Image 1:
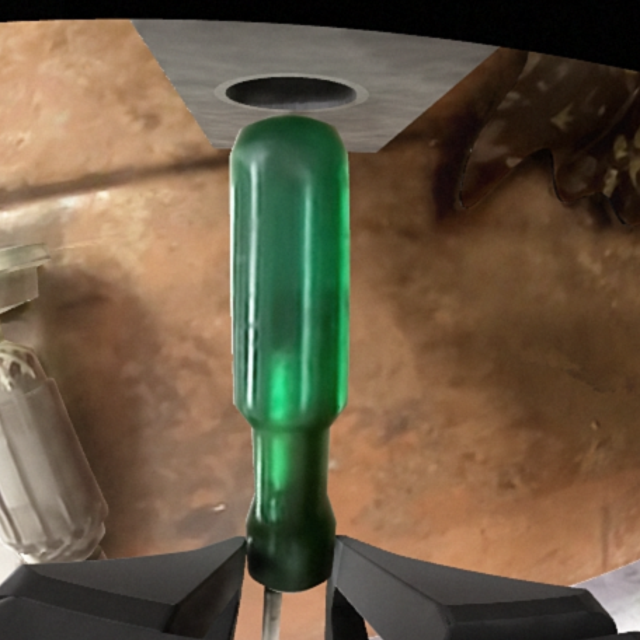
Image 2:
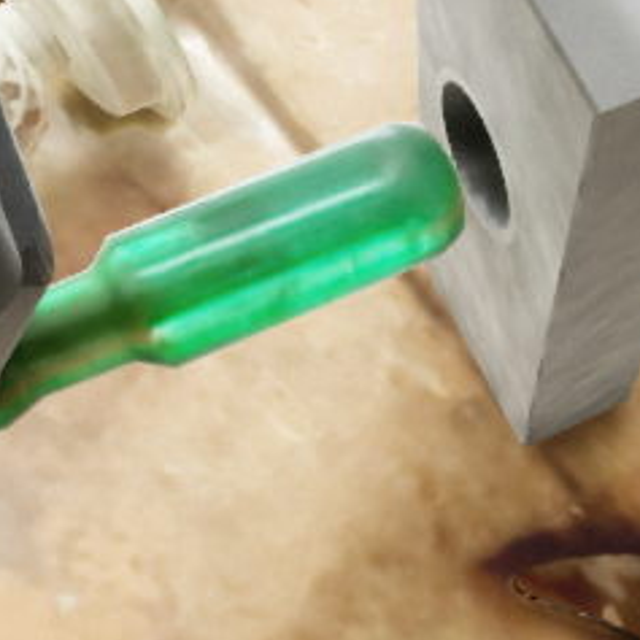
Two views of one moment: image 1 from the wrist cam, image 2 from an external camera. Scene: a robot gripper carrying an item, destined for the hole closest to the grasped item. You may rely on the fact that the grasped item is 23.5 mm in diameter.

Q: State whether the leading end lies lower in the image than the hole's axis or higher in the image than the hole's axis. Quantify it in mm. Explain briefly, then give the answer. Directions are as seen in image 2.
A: Leading end at (452, 174), hole at (474, 159)
Gap along the axis ≈ 4.0 mm
Pushed straight in, it lands at (473, 166)
Its miss has a component of 6.2 px down in the image
Scale that way ≈ 6.07 px/mm
Offset = 6.2 / 6.07 = 1.0 mm
=> 1.0 mm lower
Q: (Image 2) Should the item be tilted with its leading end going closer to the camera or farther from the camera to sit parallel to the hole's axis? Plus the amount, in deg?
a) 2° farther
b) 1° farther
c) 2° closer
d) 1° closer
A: c
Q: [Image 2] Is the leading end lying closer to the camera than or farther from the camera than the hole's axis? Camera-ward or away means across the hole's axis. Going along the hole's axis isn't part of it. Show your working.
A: Image 2: leading end at (452, 174), hole at (474, 159)
Image 1: leading end at (288, 117), hole at (291, 95)
Let g be the gap along the axis, d the offset away from image 2's camera, and s the offset downward in image 2
s ≈ 1.0 mm
In image 2 it looks 4.6 mm out along the axis: 0.96 g + 0.28 d = 4.6
In image 1 it looks -0.5 mm across the axis (right is positive): -0.54 d + 0.84 s = -0.5
Solving: g = 4.1 mm, d = 2.5 mm
=> Farther
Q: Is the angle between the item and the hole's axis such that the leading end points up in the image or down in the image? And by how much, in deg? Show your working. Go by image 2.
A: Leading end at (452, 174)
50 mm back along its center line: (183, 284)
If it were straight, that would be at (181, 280)
The difference has a component of 3.8 px down in the image
At about 6.44 px/mm, that's 3.8 / 6.44 = 0.6 mm
Its rear end leans asin(0.6 / 50) = 1° that way, so its leading end points up in the image
=> 1° up
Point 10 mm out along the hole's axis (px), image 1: (290, 144)
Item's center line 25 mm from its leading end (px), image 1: (289, 241)
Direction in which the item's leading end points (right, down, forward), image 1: [0.00, -1.00, 0.06]
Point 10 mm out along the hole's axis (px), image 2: (422, 179)
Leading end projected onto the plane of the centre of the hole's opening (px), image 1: (288, 98)
